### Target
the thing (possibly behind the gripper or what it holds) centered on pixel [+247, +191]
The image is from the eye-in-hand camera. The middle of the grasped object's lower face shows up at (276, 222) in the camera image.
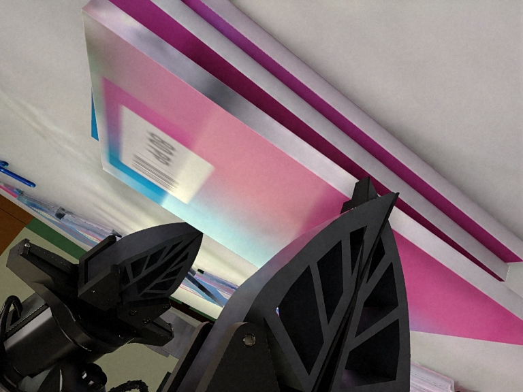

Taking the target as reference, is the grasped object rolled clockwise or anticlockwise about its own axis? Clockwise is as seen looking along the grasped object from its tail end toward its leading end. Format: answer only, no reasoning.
anticlockwise
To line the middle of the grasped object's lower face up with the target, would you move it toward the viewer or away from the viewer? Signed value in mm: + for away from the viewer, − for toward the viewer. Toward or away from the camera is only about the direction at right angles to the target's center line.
+15
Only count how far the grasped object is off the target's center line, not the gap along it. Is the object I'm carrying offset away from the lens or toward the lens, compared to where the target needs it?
It's offset toward the lens.
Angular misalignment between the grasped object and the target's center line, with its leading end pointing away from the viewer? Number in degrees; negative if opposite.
-1
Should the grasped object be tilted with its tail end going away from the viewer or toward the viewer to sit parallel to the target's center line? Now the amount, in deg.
toward, 1 degree
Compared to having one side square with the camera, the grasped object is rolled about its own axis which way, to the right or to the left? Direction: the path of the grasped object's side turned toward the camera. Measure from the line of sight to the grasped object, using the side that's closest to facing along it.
right
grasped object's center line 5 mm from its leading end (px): (272, 230)
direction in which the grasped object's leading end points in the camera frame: [0.47, -0.80, 0.37]
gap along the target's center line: 13 mm
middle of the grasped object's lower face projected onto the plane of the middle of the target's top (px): (288, 201)
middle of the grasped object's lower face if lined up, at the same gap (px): (236, 210)
